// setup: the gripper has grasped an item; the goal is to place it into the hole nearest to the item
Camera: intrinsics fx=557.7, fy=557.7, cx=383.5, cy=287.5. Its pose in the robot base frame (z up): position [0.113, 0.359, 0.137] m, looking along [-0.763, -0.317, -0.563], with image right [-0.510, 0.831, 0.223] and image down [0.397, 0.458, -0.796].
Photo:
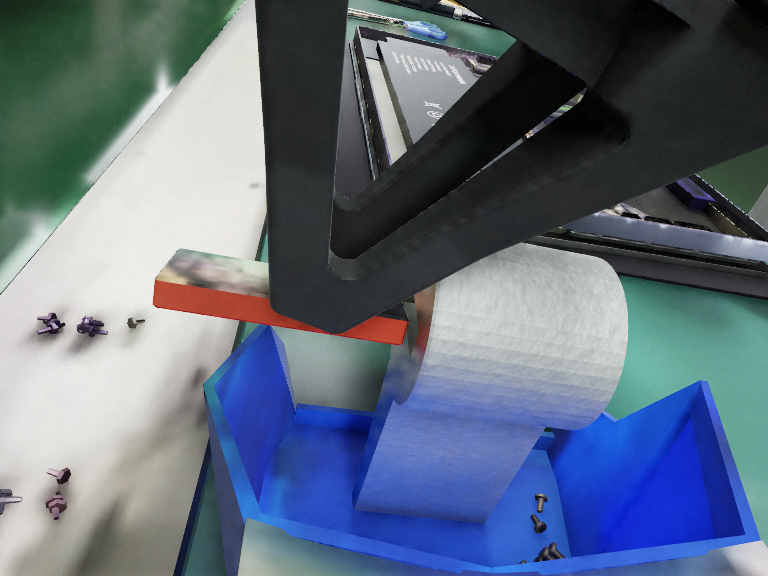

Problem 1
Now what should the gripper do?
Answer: Turn the item 15 degrees clockwise, as seen from its back end. Then push it straight in.
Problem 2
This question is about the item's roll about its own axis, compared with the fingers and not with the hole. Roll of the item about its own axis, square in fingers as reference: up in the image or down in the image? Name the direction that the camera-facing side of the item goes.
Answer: Up
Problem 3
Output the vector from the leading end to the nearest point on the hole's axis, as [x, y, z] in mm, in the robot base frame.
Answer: [0.0, 0.0, 0.3]
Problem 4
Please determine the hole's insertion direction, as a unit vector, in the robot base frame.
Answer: [-0.55, 0.84, 0.00]
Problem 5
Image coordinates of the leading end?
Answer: [400, 314]
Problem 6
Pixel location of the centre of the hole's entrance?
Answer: [410, 314]
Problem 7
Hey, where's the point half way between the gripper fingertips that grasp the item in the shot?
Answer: [308, 288]
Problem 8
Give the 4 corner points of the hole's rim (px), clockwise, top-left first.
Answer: [411, 274], [418, 332], [409, 359], [403, 300]
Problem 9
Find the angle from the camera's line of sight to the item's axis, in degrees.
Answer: 78 degrees
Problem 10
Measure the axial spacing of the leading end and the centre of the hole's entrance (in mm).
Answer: 2.2 mm
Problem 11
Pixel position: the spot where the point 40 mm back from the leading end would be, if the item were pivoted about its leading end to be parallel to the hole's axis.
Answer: [203, 282]
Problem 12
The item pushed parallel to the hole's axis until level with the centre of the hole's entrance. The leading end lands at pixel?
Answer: [410, 315]
